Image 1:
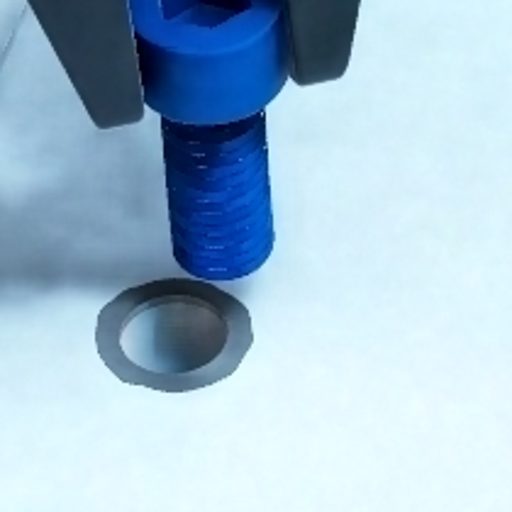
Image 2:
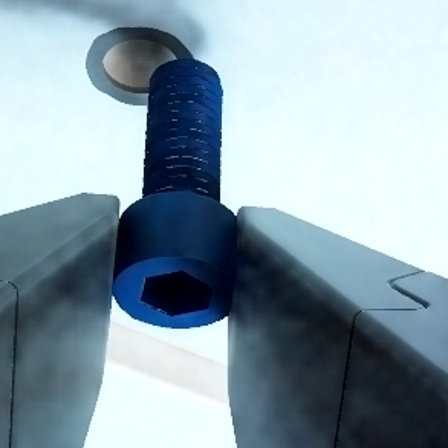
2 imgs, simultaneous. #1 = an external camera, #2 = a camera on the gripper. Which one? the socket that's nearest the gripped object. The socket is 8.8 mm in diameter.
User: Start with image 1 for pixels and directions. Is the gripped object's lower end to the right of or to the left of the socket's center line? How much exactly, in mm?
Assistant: right, 4.6 mm

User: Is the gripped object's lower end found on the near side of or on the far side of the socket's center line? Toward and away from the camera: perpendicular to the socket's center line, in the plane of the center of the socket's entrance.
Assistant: far side

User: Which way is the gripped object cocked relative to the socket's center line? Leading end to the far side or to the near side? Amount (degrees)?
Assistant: far side, 3°

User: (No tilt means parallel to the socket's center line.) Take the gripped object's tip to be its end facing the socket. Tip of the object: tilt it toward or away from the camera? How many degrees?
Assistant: Toward, 3°
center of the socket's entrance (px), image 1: x=173, y=334
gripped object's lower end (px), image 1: x=223, y=248
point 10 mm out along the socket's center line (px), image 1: x=166, y=246
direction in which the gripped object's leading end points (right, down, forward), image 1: [0.06, 0.64, 0.77]
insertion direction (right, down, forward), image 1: [0.06, 0.67, 0.74]
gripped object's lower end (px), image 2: x=186, y=83
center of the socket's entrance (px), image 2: x=140, y=66
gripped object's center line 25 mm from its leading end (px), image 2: x=176, y=270
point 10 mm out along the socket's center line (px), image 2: x=136, y=130
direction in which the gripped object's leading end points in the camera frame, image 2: [0.02, -0.73, 0.68]
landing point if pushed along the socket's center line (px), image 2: x=187, y=50
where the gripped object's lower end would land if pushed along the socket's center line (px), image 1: x=227, y=294
